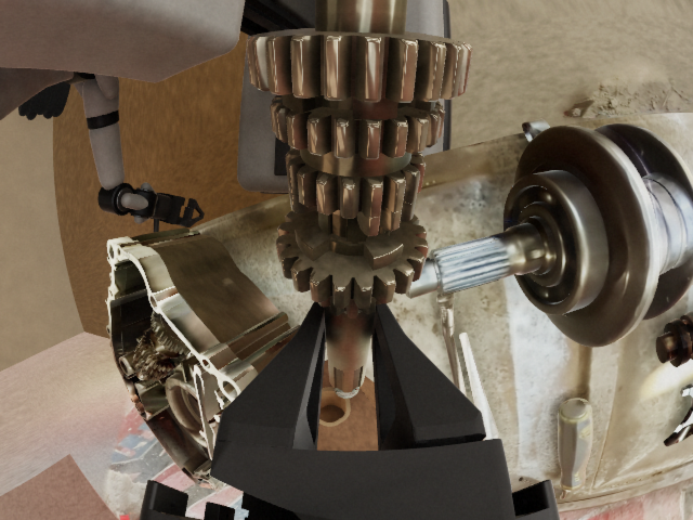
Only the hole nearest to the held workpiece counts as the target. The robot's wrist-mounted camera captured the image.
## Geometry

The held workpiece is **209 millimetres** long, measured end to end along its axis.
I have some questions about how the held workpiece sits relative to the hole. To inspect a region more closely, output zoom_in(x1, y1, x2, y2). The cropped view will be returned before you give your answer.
zoom_in(270, 300, 420, 450)
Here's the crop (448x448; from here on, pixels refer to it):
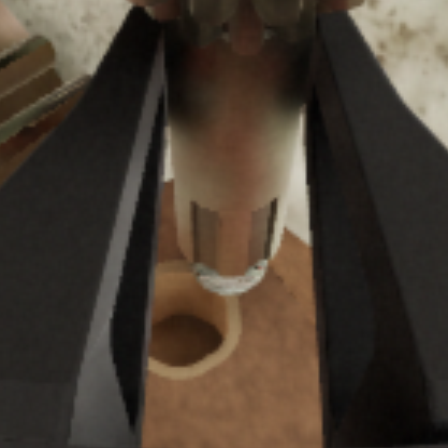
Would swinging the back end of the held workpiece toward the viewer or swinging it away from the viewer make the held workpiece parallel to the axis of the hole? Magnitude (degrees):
1 deg toward
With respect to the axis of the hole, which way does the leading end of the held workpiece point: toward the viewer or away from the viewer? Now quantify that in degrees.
1 deg toward
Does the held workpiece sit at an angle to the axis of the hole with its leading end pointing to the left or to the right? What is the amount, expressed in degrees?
0 deg
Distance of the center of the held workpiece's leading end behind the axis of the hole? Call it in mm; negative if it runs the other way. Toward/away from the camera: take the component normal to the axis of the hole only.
9.7
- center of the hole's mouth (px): [178, 318]
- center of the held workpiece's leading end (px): [227, 259]
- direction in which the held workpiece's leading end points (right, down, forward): [-0.02, 0.71, 0.70]
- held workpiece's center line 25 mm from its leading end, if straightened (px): [229, 212]
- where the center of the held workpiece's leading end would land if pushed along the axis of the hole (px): [226, 276]
